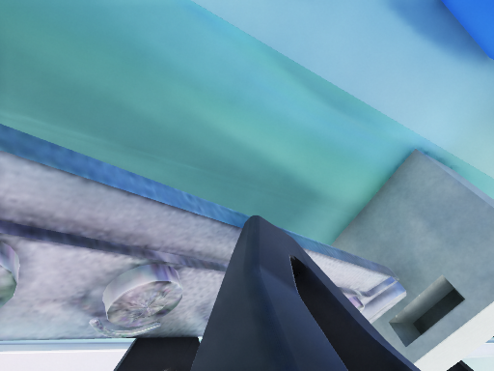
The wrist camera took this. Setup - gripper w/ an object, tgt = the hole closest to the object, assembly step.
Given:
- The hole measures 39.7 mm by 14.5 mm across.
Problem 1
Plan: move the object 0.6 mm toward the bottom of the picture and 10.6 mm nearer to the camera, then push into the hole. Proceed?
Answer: Not yet. Swing the object's back end 14° further from the camera, pivoting on its leading end. Then make that move, and slide it straight in.

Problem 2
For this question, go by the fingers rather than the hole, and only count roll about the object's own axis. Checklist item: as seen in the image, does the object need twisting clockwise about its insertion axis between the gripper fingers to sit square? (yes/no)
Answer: Yes

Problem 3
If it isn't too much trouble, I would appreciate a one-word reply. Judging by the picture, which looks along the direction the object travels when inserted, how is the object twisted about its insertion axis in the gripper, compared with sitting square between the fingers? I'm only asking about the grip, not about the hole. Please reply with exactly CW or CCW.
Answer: CCW

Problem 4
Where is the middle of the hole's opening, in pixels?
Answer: (423, 311)

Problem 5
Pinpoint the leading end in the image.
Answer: (369, 305)

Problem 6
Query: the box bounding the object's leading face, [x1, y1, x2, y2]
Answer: [333, 267, 406, 337]

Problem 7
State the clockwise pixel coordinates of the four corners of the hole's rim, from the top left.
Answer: (388, 322), (442, 274), (465, 299), (405, 347)

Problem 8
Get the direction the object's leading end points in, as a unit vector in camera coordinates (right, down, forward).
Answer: [0.65, 0.30, 0.70]

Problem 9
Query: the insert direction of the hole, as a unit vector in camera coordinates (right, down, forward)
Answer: [0.81, 0.25, 0.54]

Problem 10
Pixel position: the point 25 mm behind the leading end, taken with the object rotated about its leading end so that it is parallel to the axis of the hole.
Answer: (335, 302)

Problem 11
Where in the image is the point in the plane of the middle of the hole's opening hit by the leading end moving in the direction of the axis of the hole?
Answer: (403, 308)
